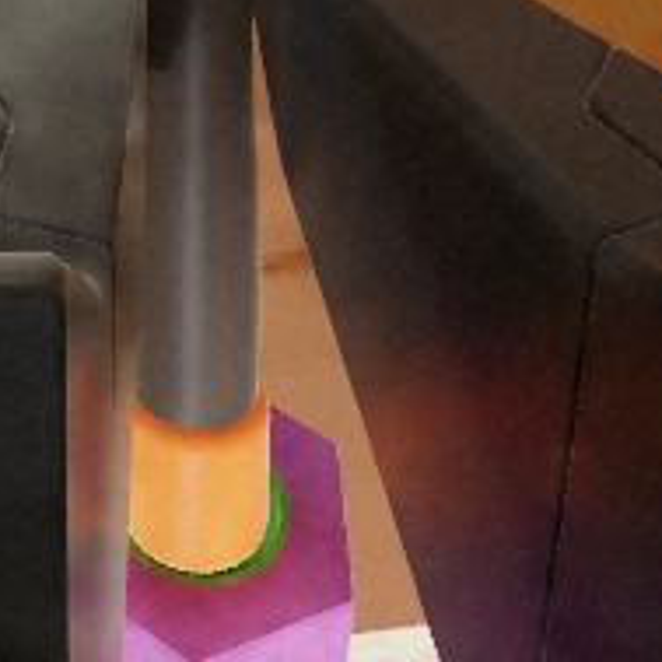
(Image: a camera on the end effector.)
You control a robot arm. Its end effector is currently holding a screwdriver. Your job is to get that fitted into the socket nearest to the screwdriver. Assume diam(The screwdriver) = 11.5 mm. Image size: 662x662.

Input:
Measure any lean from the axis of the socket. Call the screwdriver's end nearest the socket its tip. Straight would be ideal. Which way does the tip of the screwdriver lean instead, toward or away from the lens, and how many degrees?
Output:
Toward the lens, 7°
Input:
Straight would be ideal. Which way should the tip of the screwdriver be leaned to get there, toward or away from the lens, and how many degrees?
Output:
Away from the lens, 7°
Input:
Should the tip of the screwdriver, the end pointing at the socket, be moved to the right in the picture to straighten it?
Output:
No
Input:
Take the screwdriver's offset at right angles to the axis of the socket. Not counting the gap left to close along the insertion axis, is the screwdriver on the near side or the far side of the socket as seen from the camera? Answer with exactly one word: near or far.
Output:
near
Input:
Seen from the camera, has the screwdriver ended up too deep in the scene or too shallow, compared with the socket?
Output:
Too shallow
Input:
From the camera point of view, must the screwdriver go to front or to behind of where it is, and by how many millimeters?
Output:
To behind, 4 mm
